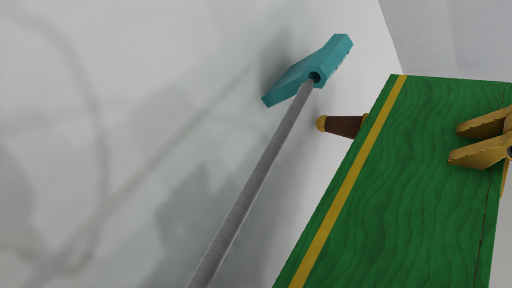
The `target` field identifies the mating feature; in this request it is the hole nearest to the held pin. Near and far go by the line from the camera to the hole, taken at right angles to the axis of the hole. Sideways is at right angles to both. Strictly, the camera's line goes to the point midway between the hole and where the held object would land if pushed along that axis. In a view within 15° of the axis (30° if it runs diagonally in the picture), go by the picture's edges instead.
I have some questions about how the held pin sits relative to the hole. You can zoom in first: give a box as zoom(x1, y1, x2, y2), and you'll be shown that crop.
zoom(260, 20, 360, 120)
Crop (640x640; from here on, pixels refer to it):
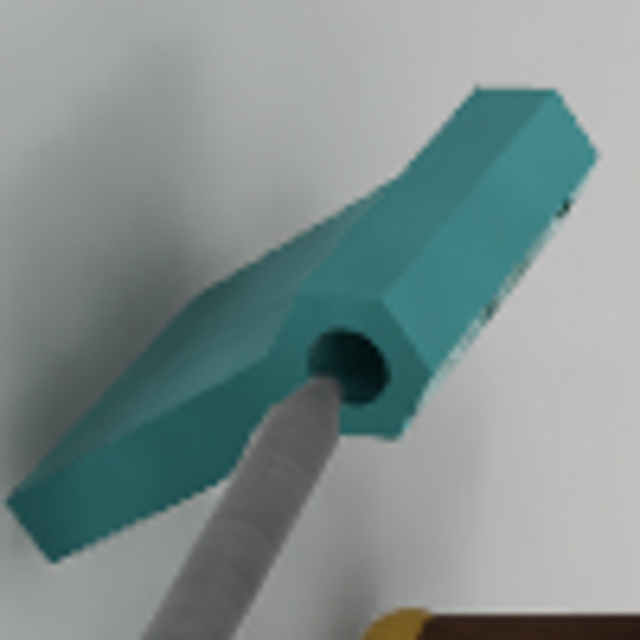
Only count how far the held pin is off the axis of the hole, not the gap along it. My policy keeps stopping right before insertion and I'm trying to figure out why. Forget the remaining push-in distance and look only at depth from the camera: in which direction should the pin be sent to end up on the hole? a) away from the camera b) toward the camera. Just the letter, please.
a
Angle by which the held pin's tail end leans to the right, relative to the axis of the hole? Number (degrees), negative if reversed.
6
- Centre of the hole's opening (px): (347, 367)
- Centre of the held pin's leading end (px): (326, 387)
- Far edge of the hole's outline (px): (325, 395)
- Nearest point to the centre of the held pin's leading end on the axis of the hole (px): (311, 412)
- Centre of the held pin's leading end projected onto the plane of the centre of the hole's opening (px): (362, 343)
